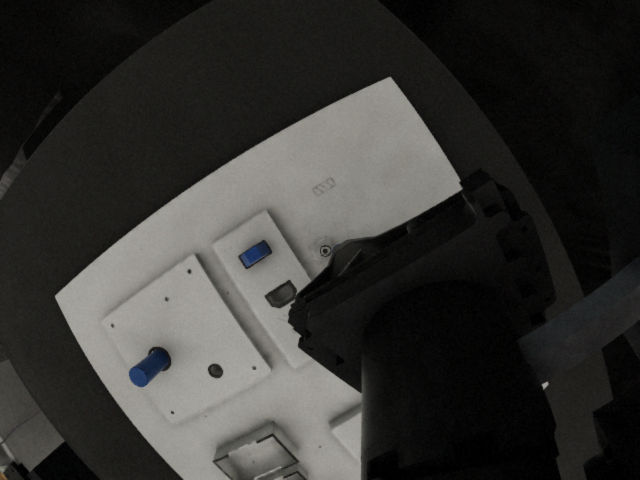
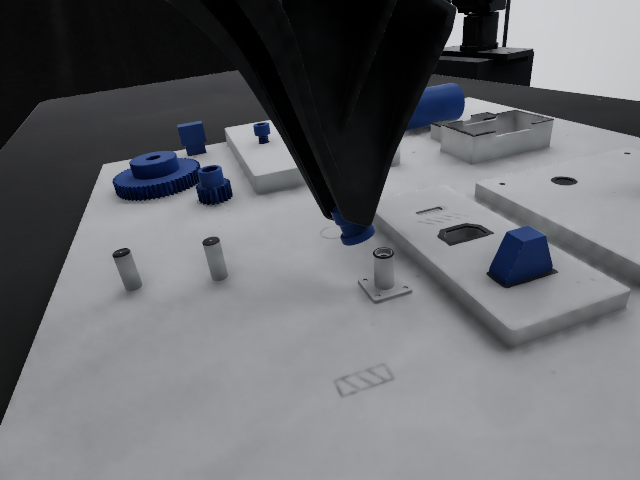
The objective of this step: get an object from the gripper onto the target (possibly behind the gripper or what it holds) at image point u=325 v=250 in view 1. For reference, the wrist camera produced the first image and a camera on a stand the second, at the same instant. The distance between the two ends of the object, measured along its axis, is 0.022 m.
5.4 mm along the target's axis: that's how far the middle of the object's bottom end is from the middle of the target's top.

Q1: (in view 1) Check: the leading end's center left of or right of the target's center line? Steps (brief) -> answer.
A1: Leading end at (340, 253), target at (325, 250)
Gap along the axis ≈ 5.4 mm
Pushed straight on, it lands at (339, 253)
Its miss has a component of 13.3 px right
Scale that way ≈ 1.36 px/mm
Offset = 13.3 / 1.36 = 9.8 mm
=> Right
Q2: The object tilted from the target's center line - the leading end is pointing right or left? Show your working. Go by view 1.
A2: Leading end at (340, 253)
10 mm back along its center line: (347, 254)
If it were straight, that would be at (342, 253)
The difference has a component of 4.8 px right
At about 1.45 px/mm, that's 4.8 / 1.45 = 3.3 mm
Its rear end leans asin(3.3 / 10) = 19° that way, so its leading end points left
=> Left
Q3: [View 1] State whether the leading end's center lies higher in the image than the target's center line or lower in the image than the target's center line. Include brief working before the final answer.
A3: Leading end at (340, 253), target at (325, 250)
Gap along the axis ≈ 5.4 mm
Pushed straight on, it lands at (339, 253)
Its miss has a component of 2.4 px down in the image
Scale that way ≈ 1.38 px/mm
Offset = 2.4 / 1.38 = 1.7 mm
=> Lower
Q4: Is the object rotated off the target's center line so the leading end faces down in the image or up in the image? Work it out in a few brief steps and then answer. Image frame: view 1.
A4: Leading end at (340, 253)
10 mm back along its center line: (347, 254)
If it were straight, that would be at (342, 253)
The difference has a component of 1.3 px down in the image
At about 1.47 px/mm, that's 1.3 / 1.47 = 0.9 mm
Its rear end leans asin(0.9 / 10) = 5° that way, so its leading end points up in the image
=> Up
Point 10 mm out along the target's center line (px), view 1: (327, 251)
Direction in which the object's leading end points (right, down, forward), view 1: [-0.43, -0.06, 0.90]
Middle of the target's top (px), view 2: (383, 252)
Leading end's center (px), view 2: (359, 237)
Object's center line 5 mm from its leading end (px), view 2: (354, 226)
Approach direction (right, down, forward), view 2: [0.10, 0.87, 0.48]
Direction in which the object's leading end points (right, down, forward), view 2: [0.39, 0.87, 0.29]
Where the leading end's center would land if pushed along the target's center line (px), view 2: (360, 249)
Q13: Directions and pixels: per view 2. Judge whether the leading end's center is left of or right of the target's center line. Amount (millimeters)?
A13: 9.3 mm left
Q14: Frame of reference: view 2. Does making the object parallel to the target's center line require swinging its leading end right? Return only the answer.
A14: No
